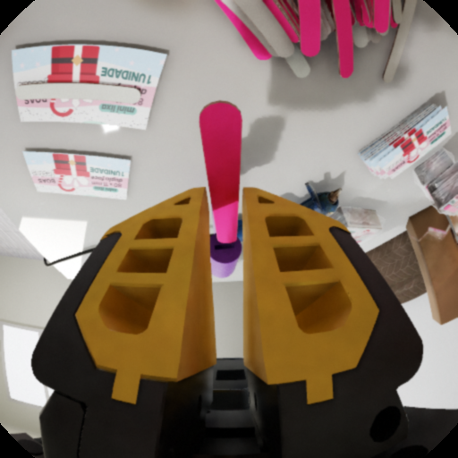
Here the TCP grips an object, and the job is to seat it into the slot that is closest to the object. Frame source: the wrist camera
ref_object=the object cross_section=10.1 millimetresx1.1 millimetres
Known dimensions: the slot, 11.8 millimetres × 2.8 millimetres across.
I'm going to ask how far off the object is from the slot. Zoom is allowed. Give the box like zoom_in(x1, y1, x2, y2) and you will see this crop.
zoom_in(170, 200, 270, 300)
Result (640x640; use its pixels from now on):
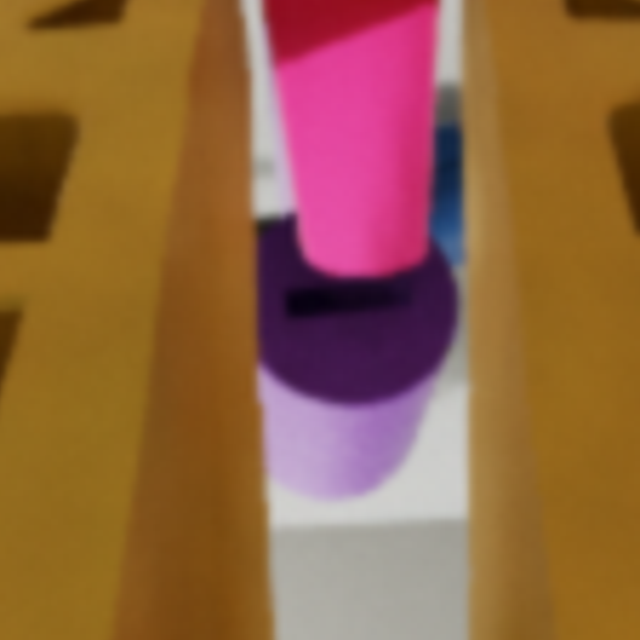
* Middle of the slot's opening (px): [348, 298]
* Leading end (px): [366, 269]
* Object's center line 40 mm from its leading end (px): [351, 10]
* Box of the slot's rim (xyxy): [284, 277, 413, 318]
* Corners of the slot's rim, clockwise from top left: [284, 290], [408, 277], [413, 305], [287, 318]
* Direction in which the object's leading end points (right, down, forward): [0.01, 0.43, 0.90]
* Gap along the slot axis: 11 mm
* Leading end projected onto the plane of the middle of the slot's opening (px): [358, 315]

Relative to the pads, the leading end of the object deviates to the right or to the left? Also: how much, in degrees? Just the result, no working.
0.0°

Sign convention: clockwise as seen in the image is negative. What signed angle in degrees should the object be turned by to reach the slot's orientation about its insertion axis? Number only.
6.1

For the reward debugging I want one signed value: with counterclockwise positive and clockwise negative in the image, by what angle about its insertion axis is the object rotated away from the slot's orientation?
-6.1°

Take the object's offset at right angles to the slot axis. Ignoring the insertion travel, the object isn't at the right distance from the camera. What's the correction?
Move it farther from the camera.

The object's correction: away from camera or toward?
Away from the camera.

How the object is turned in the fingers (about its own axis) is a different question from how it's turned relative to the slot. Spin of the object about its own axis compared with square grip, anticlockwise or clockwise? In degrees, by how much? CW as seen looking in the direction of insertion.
Anticlockwise, 0.6°

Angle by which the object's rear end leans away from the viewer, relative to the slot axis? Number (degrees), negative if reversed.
-1.9

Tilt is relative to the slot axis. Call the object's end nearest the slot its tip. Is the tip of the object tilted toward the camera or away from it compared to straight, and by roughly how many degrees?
Away from the camera, 1.9°
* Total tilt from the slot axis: 5.4°
